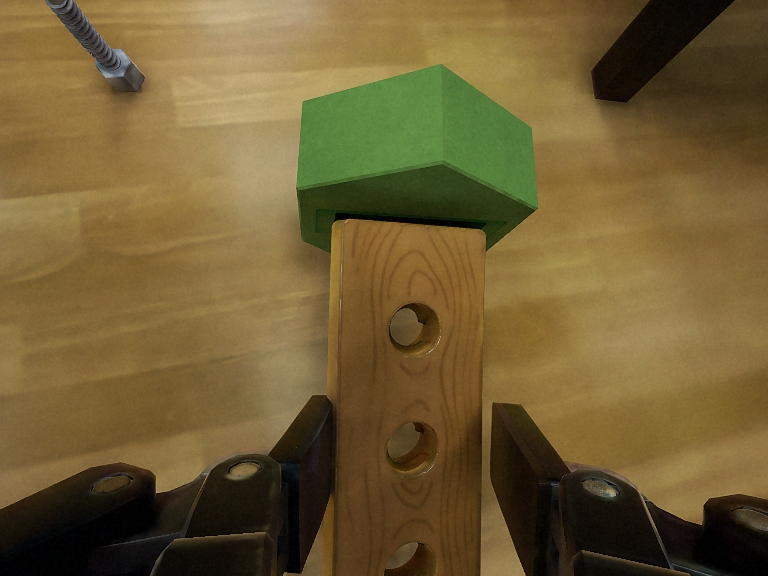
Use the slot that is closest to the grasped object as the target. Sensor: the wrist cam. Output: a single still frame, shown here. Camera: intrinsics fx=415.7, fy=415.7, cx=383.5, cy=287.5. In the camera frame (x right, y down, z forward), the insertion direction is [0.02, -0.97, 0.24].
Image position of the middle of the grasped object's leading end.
[410, 222]
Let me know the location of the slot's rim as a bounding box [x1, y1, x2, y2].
[333, 211, 487, 241]
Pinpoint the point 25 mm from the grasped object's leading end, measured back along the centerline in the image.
[408, 315]
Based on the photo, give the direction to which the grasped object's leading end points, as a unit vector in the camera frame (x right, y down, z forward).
[0.02, -1.00, 0.02]
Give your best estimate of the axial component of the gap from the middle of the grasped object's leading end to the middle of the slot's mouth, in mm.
6.6 mm
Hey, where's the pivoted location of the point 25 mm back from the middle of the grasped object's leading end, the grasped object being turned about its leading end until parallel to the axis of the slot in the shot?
[410, 313]
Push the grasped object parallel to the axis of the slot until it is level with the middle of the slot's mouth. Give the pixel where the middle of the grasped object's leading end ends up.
[410, 199]
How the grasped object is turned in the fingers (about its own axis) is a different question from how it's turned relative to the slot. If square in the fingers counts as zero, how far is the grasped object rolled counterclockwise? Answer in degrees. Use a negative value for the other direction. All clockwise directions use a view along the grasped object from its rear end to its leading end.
-24
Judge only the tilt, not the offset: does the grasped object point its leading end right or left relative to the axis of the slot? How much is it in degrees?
right, 1 degree
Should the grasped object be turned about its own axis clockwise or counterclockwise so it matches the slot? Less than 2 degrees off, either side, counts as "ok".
counterclockwise
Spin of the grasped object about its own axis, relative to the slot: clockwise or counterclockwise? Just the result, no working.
clockwise
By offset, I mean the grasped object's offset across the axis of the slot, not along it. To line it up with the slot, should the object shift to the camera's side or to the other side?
the other side
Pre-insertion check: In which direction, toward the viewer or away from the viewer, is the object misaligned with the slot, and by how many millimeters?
Toward the viewer, 19.7 mm
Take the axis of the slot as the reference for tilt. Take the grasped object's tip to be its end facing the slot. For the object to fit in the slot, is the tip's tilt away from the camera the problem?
No
